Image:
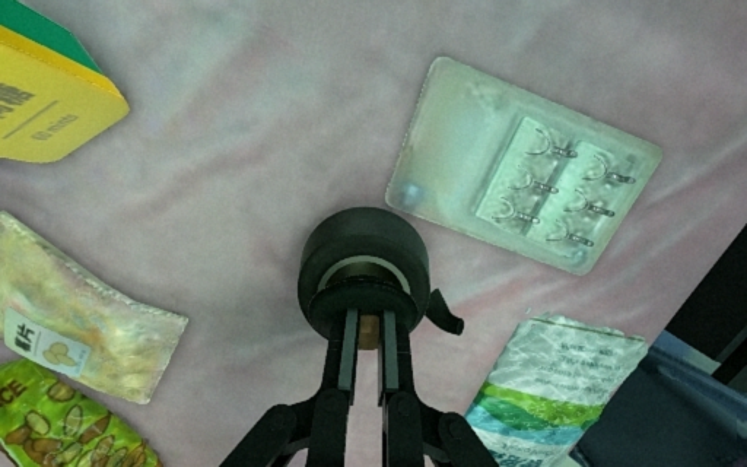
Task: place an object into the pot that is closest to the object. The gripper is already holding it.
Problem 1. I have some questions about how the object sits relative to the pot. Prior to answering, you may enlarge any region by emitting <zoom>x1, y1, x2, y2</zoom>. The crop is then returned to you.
<zoom>300, 190, 460, 350</zoom>
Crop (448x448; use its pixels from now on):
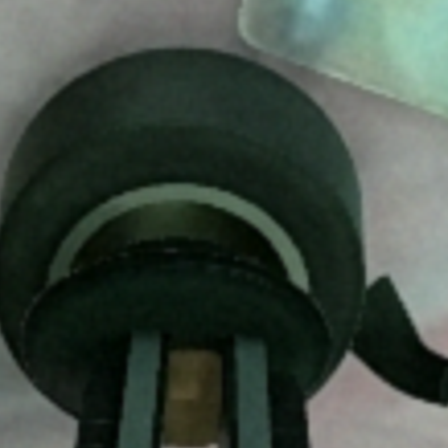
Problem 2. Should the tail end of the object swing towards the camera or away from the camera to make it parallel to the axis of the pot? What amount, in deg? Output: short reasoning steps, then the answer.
If it were straight, the object would be seen about 31° from end-on
It's seen about 55° from end-on
Its tail end leans 55 - 31 = 24° away from the camera, so its leading end points towards the camera
=> towards, 24°
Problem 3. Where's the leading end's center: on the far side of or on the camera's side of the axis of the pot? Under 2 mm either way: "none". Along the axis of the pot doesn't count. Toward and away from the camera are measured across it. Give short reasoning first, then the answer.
Leading end at (178, 301), pot at (178, 305)
Gap along the axis ≈ 9.4 mm
Pushed straight in, it lands at (179, 279)
Its miss has a component of 26.5 px towards the camera
Scale that way ≈ 4.01 px/mm
Offset = 26.5 / 4.01 = 6.6 mm
=> camera's side
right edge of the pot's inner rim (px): (293, 310)
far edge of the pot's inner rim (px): (173, 402)
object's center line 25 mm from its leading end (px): (174, 415)
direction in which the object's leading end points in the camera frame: [0.00, -0.66, 0.75]
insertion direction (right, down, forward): [-0.01, -0.31, 0.95]
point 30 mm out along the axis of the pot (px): (174, 392)
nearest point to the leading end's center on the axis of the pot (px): (176, 329)
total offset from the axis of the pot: 6.6 mm
